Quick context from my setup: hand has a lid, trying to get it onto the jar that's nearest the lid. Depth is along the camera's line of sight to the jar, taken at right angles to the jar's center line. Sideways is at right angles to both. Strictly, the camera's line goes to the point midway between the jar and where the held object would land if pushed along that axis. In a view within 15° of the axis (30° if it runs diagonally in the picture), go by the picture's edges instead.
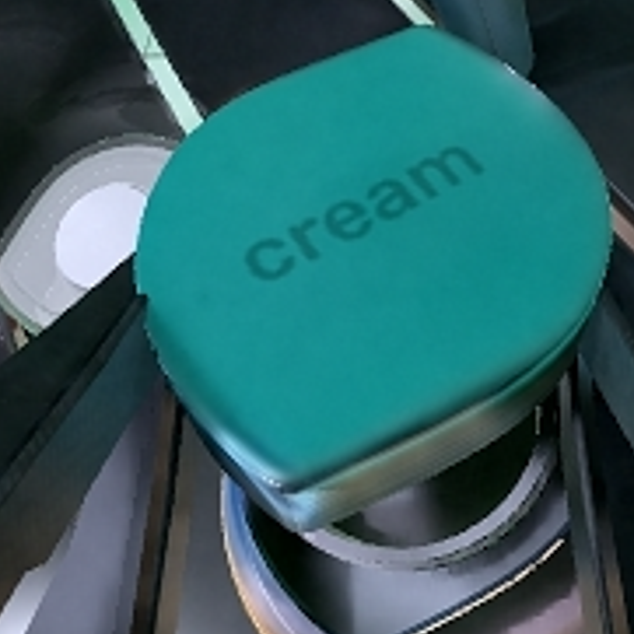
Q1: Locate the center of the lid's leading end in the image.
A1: (375, 286)
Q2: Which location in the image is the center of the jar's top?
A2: (396, 412)
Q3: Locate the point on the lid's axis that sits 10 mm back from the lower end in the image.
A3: (372, 237)
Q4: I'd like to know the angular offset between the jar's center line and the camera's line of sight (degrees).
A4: 18
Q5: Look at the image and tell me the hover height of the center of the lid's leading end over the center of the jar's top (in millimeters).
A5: 6.7
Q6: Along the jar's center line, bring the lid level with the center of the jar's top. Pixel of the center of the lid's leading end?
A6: (387, 306)
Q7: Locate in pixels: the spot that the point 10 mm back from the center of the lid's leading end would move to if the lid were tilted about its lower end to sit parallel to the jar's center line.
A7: (354, 251)
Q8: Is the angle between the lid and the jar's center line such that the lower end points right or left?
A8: Left
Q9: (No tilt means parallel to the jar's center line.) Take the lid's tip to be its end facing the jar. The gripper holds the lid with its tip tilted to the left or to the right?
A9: The tip is tilted to the left.
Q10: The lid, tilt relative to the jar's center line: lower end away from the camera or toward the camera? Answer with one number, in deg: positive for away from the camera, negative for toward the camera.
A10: -3
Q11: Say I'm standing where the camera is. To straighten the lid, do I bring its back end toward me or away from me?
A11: Toward
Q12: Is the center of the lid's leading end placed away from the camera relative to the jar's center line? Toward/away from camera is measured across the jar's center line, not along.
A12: Yes
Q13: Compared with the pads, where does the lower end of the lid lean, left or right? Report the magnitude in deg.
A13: 1° right
